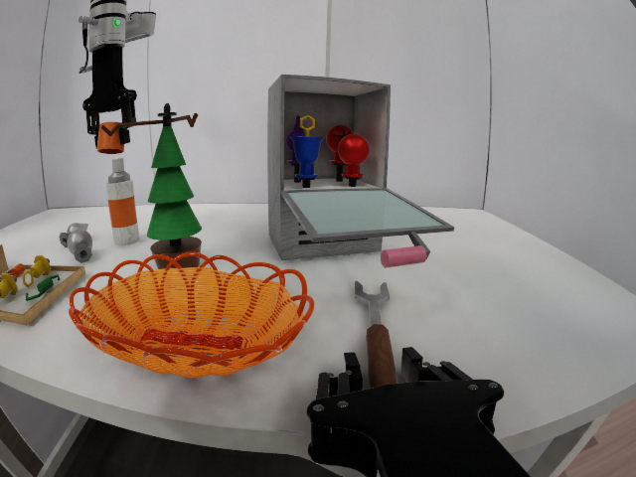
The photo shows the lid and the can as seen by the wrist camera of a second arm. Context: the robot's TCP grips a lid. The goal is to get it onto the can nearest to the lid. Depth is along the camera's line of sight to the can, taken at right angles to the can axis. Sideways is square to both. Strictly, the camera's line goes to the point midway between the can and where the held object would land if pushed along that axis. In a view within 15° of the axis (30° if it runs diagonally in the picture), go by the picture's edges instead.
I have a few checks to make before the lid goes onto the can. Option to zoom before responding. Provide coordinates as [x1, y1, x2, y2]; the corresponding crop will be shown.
[60, 90, 160, 190]
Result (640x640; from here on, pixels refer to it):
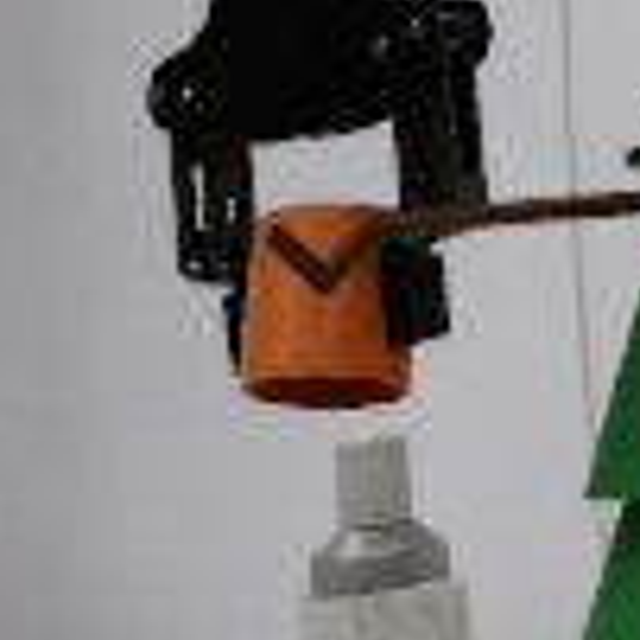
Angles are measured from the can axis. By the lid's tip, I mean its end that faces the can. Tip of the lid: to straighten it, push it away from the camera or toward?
Away
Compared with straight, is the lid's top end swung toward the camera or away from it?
The top end is swung away from the camera.
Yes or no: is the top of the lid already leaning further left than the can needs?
no
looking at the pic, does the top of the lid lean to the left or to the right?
right
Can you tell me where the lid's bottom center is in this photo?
(324, 392)
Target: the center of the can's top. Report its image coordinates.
(370, 440)
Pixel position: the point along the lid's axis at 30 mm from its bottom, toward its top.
(336, 267)
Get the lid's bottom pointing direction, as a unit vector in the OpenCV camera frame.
[-0.01, 1.00, 0.07]
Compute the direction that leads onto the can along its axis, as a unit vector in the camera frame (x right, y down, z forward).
[-0.02, 0.95, 0.31]
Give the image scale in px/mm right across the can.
4.1
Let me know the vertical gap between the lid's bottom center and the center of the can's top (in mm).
12 mm
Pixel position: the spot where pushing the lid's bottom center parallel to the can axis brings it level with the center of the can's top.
(327, 445)
